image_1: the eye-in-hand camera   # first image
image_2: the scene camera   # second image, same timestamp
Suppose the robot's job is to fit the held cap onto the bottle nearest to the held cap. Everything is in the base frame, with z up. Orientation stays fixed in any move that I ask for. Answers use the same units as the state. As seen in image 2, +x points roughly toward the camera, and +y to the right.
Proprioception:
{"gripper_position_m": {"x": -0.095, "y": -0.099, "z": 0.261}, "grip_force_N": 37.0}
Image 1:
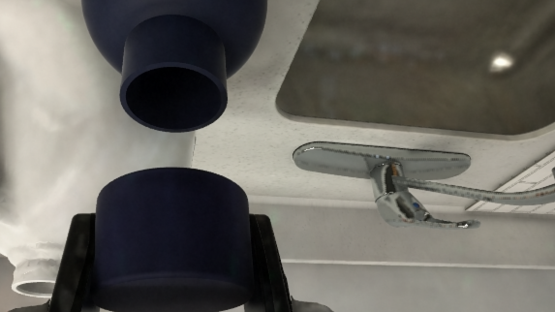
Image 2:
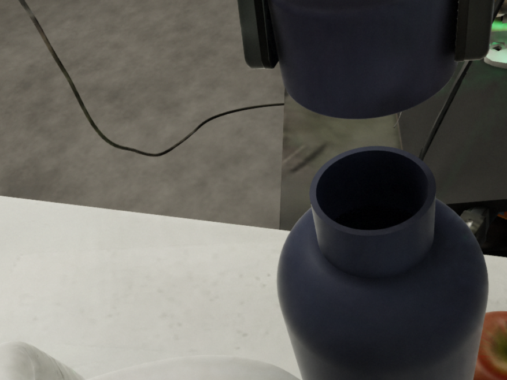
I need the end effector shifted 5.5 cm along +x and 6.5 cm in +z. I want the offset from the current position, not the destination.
{"x": 0.055, "y": 0.000, "z": 0.065}
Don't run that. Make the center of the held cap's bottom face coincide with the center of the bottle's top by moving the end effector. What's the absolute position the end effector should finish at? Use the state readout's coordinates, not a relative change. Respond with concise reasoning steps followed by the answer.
Now at {"x": -0.095, "y": -0.099, "z": 0.261}
Move by {"x": 0.004, "y": -0.002, "z": -0.041}
x: -0.095 + 0.004 = -0.091
y: -0.099 - 0.002 = -0.101
z: 0.261 - 0.041 = 0.220
=> {"x": -0.091, "y": -0.101, "z": 0.220}
